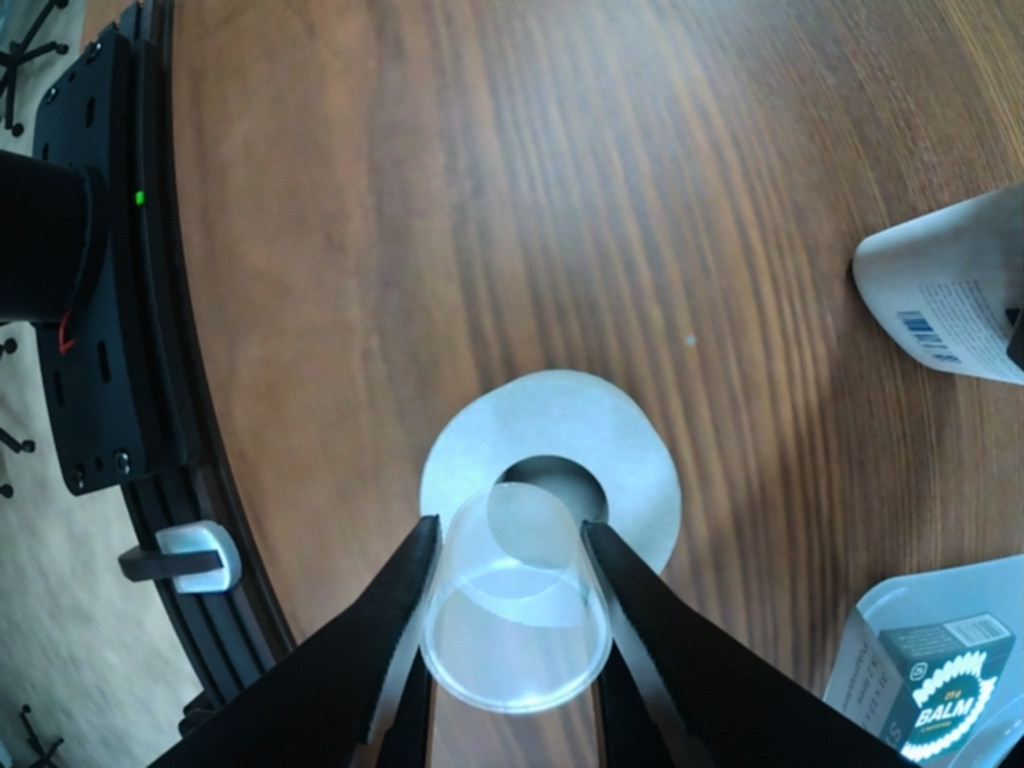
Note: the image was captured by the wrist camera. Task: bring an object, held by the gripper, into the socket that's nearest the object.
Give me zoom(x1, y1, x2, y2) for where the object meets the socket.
zoom(360, 360, 680, 680)
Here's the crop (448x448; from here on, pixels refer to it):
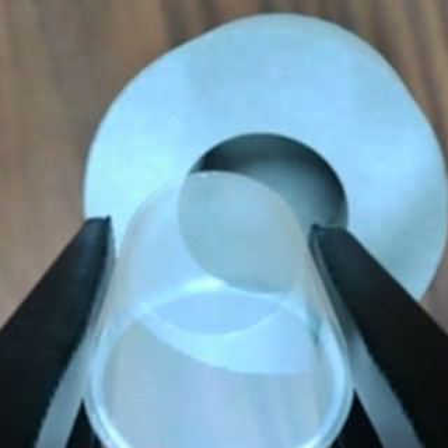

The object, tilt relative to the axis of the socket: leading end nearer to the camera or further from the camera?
further

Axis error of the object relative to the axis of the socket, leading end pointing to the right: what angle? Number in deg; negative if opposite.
-9

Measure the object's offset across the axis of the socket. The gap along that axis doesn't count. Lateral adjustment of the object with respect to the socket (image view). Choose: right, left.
Right

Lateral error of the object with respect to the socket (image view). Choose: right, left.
Left

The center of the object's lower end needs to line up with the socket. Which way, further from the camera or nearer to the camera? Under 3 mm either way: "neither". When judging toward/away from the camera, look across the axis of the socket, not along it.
nearer

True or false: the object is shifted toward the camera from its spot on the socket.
False

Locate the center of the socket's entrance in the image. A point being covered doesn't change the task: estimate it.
[262, 216]

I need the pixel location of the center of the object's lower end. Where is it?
[214, 258]

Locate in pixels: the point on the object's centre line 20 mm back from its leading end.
[215, 312]

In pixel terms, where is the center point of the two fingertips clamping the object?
[214, 253]

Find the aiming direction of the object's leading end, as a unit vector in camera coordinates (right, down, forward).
[-0.01, -0.07, 1.00]

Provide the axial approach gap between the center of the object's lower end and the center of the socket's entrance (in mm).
13.8

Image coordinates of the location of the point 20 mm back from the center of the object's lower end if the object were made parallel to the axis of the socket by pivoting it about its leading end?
[190, 314]

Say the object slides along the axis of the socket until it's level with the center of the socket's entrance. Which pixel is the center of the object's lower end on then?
[226, 229]
